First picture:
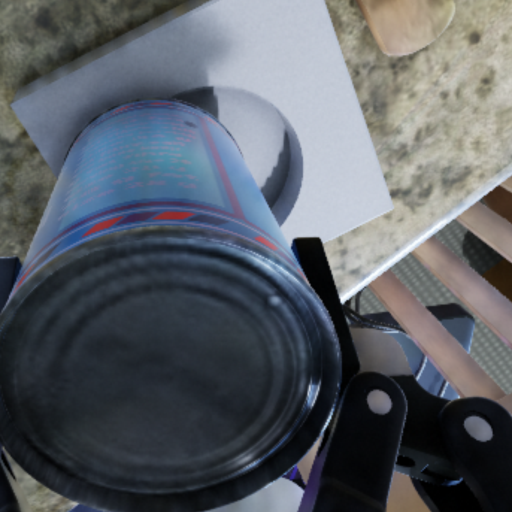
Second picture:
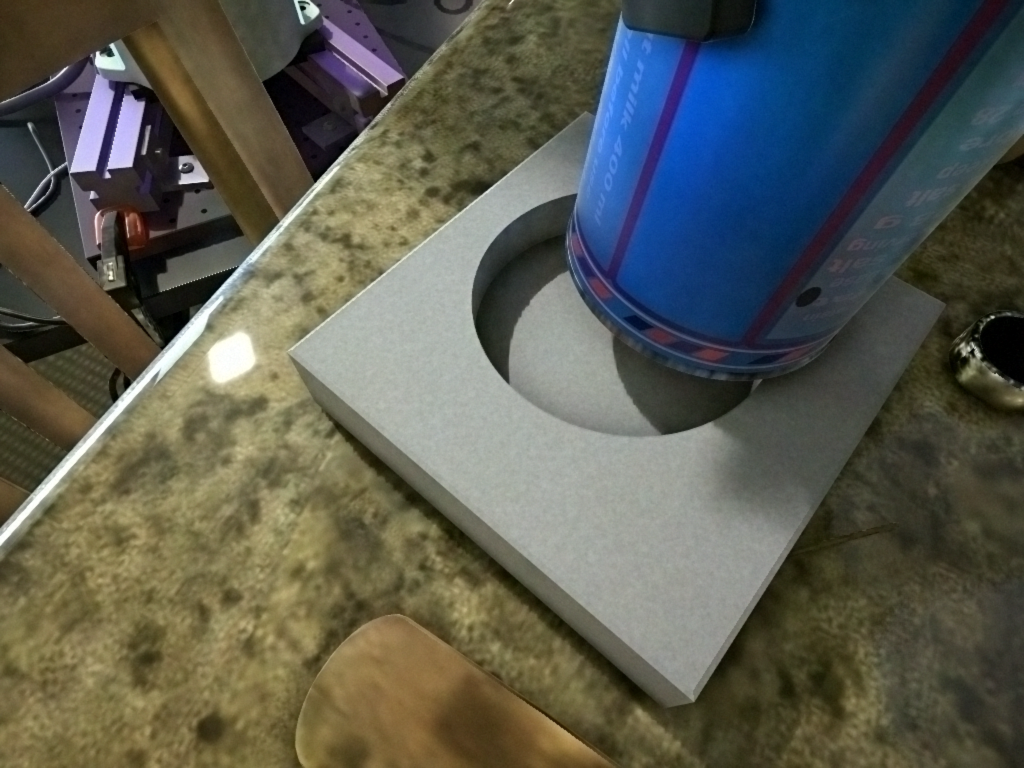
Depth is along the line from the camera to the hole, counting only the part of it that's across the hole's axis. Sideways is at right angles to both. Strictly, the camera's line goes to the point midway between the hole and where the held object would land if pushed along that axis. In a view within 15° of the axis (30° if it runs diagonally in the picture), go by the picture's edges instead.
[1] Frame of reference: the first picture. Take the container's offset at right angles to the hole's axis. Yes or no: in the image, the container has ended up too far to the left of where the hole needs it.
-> Yes
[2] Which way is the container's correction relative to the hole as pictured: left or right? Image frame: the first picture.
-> Right
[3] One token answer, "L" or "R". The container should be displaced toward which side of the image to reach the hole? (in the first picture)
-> R
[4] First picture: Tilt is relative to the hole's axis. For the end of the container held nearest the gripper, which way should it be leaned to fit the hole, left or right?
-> right
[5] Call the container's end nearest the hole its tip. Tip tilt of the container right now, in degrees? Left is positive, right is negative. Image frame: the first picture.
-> -4°
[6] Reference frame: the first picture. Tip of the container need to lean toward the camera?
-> Yes
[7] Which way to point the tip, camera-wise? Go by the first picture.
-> Toward the camera.
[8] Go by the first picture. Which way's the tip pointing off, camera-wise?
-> Away from the camera.
